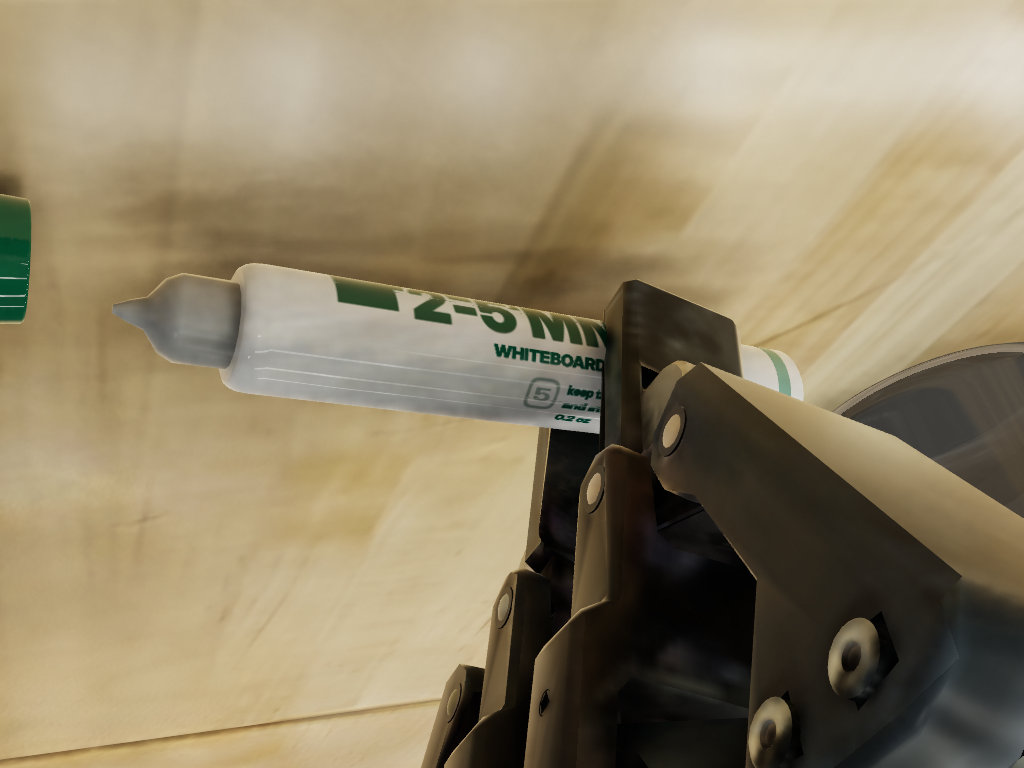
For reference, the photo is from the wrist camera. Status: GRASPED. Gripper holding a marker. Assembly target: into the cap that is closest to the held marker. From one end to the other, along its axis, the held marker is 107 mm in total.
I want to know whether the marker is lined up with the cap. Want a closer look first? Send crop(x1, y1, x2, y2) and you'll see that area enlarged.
crop(0, 120, 520, 640)
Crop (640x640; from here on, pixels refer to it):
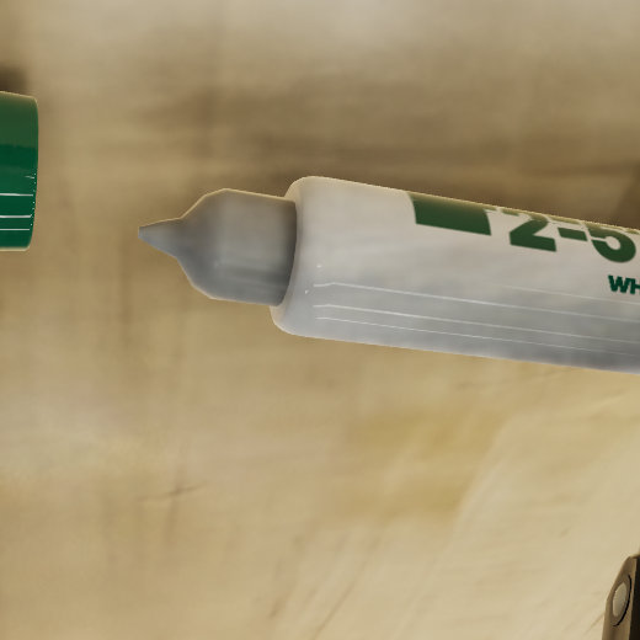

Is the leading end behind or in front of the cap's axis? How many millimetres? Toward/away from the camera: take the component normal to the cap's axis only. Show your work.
Leading end at (138, 232), cap at (32, 174)
Gap along the axis ≈ 10.4 mm
Pushed straight in, it lands at (28, 224)
Its miss has a component of 1.1 px away from the viewer
Scale that way ≈ 0.69 px/mm
Offset = 1.1 / 0.69 = 1.6 mm
Answer: behind, 1.6 mm

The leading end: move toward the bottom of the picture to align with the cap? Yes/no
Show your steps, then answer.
Leading end at (138, 232), cap at (32, 174)
Gap along the axis ≈ 10.4 mm
Pushed straight in, it lands at (28, 224)
Its miss has a component of 50.4 px toward the bottom of the picture
Scale that way ≈ 10.1 px/mm
Offset = 50.4 / 10.1 = 5.0 mm
Answer: no

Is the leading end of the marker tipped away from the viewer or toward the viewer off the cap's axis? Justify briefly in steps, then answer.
Leading end at (138, 232)
50 mm back along its center line: (576, 293)
If it were straight, that would be at (572, 261)
The difference has a component of 8.4 px toward the viewer
At about 3.61 px/mm, that's 8.4 / 3.61 = 2.3 mm
Its rear end leans asin(2.3 / 50) = 3° that way, so its leading end points away from the viewer
Answer: away
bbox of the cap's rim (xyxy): [26, 105, 38, 244]
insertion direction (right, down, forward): [-0.88, -0.04, -0.48]
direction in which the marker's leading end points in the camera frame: [-0.89, -0.12, -0.44]
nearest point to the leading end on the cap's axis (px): (143, 183)
